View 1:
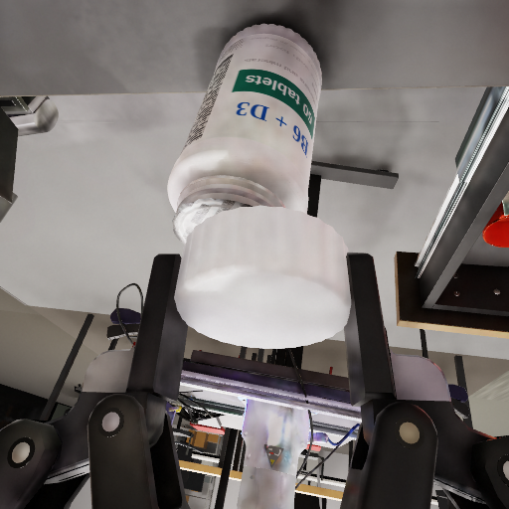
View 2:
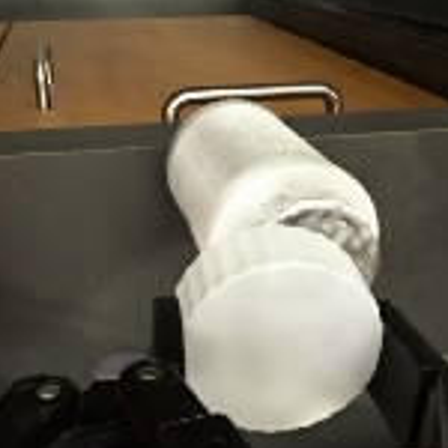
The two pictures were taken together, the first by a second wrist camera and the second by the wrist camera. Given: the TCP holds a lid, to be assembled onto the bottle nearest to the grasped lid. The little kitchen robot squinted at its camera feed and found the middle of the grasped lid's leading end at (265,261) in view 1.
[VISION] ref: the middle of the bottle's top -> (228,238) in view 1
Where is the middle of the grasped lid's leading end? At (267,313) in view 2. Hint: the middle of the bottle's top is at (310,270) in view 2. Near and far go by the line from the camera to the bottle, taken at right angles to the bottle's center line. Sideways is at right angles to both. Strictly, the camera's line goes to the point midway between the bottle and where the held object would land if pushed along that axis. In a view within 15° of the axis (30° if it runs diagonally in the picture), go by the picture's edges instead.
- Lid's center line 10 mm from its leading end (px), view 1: (263,289)
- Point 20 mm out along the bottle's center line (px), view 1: (215,288)
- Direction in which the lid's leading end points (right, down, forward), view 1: [0.06, -0.81, 0.58]
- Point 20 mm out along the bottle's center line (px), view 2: (337,305)
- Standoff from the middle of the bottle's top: 11.8 mm
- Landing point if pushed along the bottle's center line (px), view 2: (255,291)
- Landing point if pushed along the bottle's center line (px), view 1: (270,232)
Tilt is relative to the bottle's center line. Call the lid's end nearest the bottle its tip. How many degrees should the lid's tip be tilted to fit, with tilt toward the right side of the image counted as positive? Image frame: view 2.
-6°
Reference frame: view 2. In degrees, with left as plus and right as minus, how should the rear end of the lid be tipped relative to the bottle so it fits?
-6°
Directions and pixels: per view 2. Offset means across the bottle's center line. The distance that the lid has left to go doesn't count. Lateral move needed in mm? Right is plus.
16.0 mm
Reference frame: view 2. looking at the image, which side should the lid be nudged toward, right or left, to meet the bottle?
right
